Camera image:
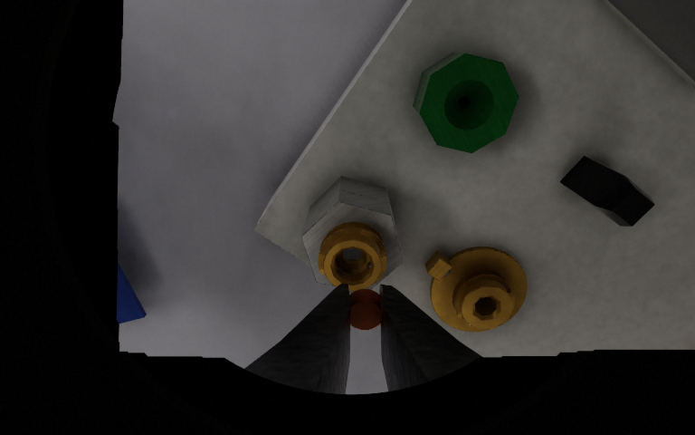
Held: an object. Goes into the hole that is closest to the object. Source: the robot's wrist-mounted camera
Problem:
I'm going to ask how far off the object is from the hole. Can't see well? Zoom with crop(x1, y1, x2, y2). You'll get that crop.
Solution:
crop(300, 220, 410, 330)
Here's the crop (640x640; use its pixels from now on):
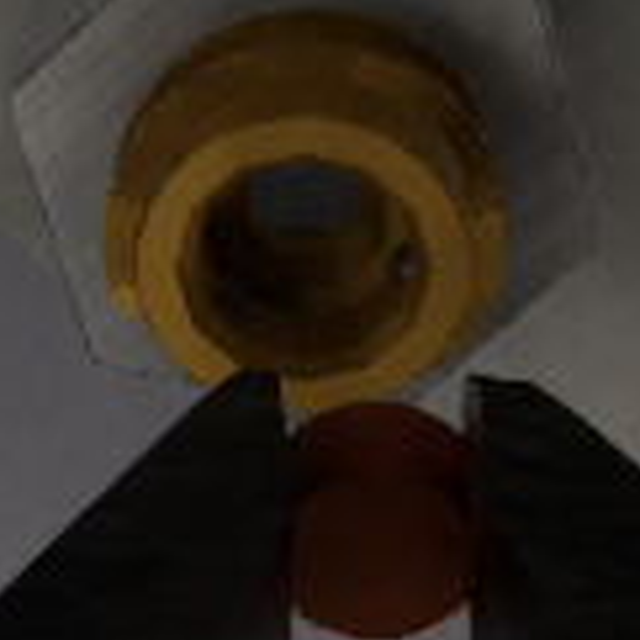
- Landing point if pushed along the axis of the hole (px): (370, 351)
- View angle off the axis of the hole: 28°
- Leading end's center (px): (374, 486)
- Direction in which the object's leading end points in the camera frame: [0.01, -0.35, 0.94]
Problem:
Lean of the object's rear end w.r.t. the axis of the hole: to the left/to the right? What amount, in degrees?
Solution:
Right, 1°
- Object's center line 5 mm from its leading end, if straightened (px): (376, 539)
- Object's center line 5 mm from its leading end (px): (377, 537)
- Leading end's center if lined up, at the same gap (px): (301, 398)
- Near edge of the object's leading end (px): (374, 387)
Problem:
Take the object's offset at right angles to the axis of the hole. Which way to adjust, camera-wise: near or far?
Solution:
Near.
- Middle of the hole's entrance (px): (303, 270)
